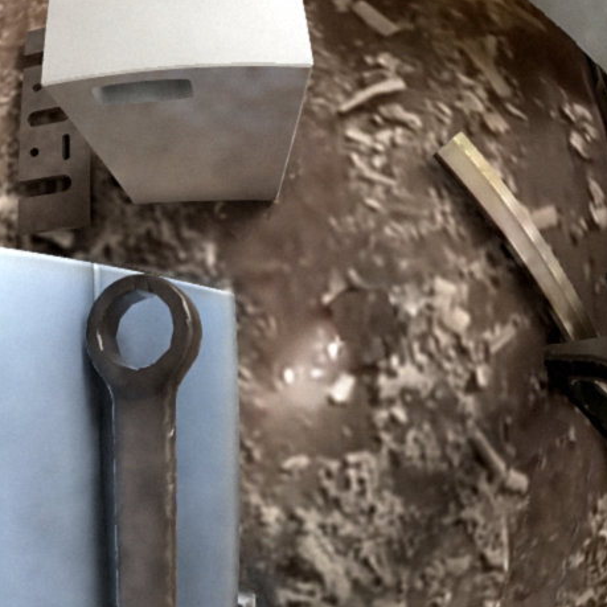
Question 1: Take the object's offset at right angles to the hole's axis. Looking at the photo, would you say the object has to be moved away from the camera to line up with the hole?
Yes
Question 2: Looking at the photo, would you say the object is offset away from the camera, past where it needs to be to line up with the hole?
No
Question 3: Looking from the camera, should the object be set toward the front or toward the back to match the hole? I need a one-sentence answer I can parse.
It should be set toward the back.
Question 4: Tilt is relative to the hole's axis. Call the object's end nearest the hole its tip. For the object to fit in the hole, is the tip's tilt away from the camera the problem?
Yes
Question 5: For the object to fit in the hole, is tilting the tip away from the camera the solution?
No
